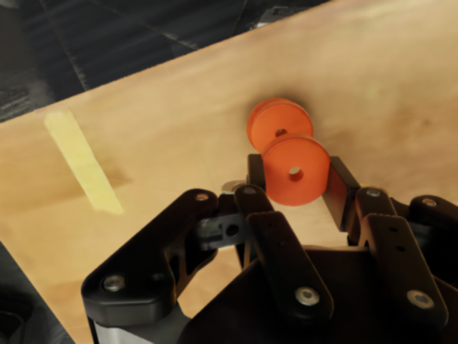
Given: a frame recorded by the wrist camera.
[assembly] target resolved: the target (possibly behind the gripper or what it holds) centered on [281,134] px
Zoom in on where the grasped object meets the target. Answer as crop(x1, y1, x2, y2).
crop(240, 80, 380, 220)
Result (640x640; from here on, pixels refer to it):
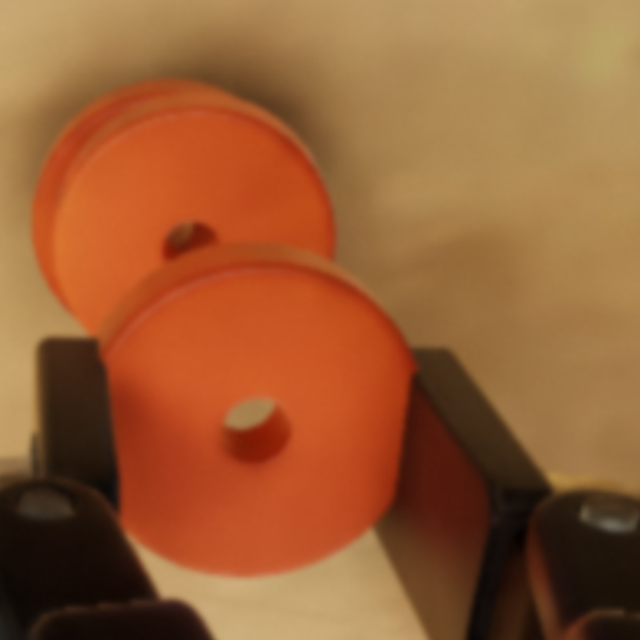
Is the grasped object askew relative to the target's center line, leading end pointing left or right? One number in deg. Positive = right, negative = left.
-5
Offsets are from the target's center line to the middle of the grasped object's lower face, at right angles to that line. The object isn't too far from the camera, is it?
Yes, it is.
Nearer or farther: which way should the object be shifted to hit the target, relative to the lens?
Nearer
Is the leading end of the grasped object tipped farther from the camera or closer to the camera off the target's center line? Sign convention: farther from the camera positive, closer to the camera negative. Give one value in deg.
+2
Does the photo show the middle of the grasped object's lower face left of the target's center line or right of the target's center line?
Right
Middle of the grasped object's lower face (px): [239, 395]
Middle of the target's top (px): [192, 248]
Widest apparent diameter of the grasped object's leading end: 327 px
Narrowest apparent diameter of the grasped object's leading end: 297 px
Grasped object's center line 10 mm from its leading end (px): [253, 428]
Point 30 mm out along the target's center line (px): [199, 332]
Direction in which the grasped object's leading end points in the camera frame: [0.03, -0.37, 0.93]
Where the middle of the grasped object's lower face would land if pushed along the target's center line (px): [226, 303]
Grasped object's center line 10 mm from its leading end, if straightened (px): [244, 432]
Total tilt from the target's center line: 6°
